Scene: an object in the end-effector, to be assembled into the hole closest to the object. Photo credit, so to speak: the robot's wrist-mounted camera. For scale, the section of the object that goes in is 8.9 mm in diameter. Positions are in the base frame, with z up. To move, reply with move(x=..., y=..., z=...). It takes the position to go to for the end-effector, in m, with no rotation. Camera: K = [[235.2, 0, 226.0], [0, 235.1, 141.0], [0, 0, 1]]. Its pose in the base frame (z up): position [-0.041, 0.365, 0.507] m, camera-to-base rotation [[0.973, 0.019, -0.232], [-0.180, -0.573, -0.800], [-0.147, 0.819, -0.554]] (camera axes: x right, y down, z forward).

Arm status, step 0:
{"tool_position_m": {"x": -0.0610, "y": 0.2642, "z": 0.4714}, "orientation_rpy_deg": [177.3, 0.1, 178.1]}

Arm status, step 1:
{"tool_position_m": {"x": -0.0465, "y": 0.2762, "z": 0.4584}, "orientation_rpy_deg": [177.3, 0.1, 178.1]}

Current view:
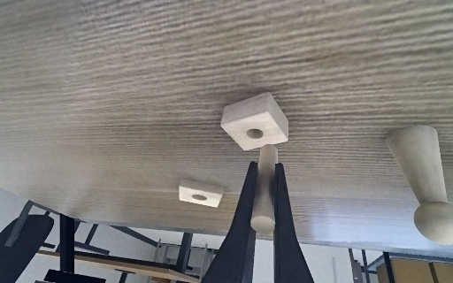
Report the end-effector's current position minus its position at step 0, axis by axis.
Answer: {"x": 0.0145, "y": 0.0120, "z": -0.0130}
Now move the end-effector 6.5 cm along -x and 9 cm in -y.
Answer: move(x=-0.1115, y=0.1862, z=0.4584)
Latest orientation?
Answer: [177.3, 0.1, 178.1]
